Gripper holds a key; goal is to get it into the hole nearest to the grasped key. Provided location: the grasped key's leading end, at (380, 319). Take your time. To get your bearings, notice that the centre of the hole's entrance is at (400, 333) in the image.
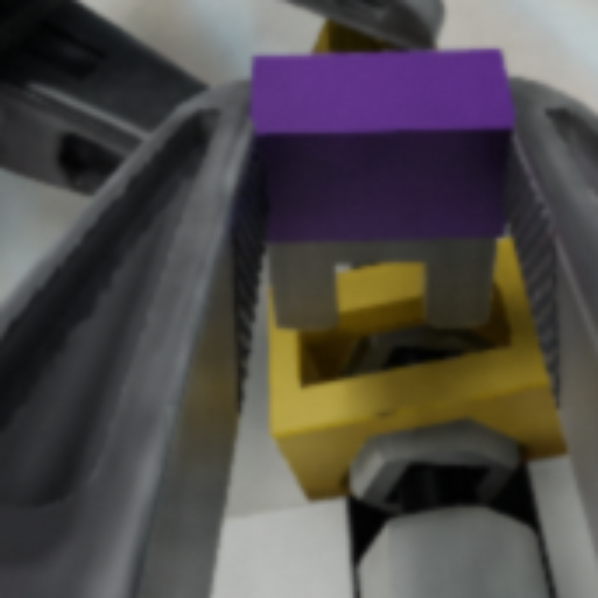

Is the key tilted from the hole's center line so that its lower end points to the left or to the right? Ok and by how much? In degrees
10° left
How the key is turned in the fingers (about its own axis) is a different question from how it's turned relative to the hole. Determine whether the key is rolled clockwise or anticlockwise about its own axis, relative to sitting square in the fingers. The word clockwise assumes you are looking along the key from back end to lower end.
Anticlockwise
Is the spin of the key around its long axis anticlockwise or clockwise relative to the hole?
Clockwise
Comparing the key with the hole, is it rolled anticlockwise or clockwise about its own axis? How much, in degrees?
3° clockwise
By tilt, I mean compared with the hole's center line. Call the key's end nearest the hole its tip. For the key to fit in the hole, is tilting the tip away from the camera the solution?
No
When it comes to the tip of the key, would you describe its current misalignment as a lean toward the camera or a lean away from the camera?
Away
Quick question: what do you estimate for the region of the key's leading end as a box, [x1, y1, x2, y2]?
[283, 304, 480, 336]
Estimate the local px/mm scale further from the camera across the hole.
9.9
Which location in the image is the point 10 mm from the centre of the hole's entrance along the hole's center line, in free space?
(383, 288)
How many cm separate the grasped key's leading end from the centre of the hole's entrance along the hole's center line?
0.32 cm
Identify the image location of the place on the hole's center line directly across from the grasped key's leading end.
(395, 319)
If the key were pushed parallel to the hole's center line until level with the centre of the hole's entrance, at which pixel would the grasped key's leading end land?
(385, 333)
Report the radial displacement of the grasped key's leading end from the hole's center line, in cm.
0.18
